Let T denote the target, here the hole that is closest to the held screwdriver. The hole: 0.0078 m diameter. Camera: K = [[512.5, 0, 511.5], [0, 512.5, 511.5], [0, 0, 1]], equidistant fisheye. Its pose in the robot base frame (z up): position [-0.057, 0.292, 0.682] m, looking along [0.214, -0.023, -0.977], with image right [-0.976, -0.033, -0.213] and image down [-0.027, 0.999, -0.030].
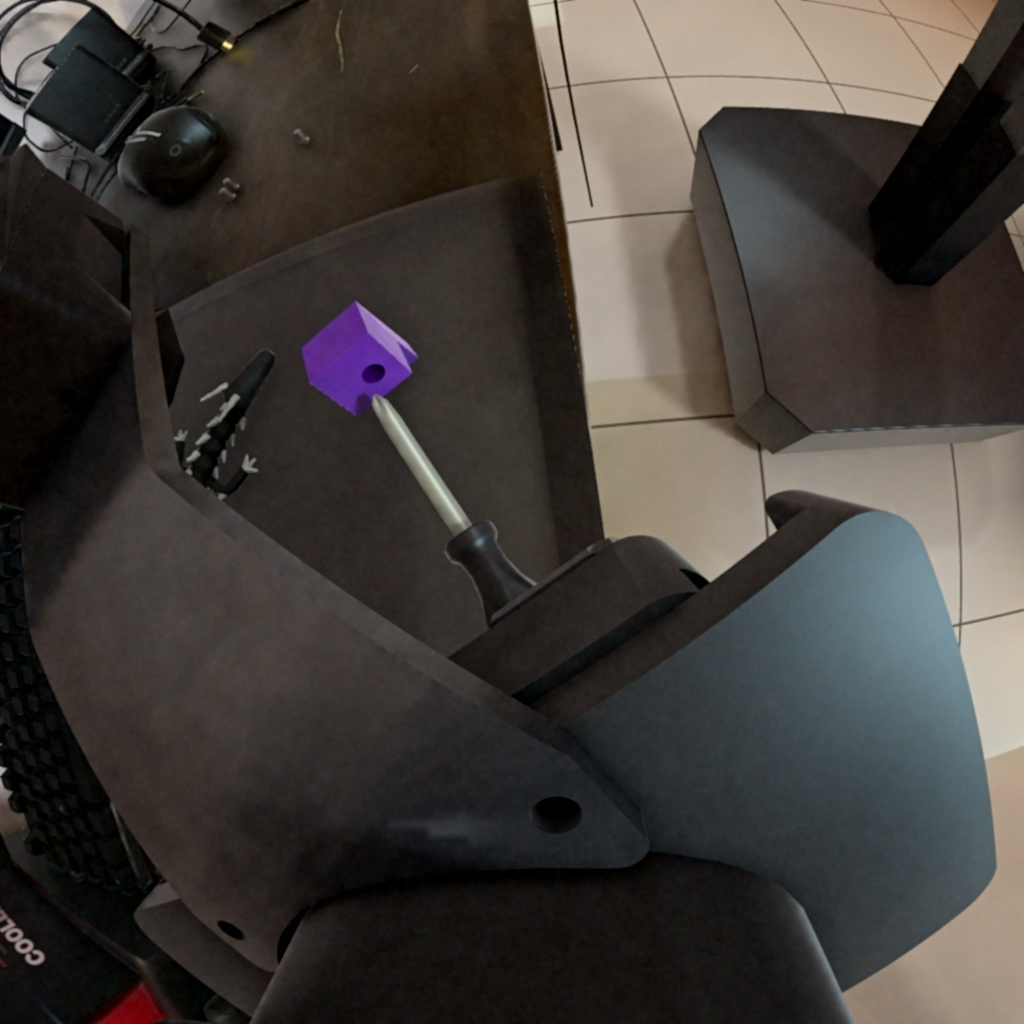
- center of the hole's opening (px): (373, 373)
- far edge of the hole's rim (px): (376, 382)
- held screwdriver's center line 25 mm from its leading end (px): (415, 458)
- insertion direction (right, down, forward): [-0.41, -0.77, 0.49]
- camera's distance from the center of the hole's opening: 16.5 cm
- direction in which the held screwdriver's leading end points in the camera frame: [-0.56, -0.80, 0.20]
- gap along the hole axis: 8.7 mm
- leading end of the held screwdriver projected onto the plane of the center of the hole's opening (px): (368, 378)
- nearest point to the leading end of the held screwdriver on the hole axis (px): (380, 390)
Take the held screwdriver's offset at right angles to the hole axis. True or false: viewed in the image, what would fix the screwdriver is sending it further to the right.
True
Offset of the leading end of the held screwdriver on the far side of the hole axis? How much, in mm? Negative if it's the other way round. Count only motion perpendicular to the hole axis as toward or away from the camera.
1.1
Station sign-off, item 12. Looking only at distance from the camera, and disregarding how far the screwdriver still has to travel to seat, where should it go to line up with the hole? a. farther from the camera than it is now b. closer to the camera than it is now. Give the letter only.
b
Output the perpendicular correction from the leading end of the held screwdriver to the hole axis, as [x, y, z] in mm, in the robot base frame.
[-1.8, -1.4, 0.3]
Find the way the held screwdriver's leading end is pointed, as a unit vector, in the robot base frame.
[0.61, -0.79, -0.05]
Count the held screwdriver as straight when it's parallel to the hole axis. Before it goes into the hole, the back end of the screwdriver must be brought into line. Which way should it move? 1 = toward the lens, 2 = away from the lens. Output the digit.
1
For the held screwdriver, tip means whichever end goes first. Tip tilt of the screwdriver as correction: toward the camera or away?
As correction, the tip should be tilted 16° away from the camera.
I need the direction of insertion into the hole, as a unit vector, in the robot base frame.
[0.53, -0.77, -0.36]
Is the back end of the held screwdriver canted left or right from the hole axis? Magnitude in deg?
10° right
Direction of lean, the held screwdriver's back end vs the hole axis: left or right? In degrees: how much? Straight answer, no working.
10° right
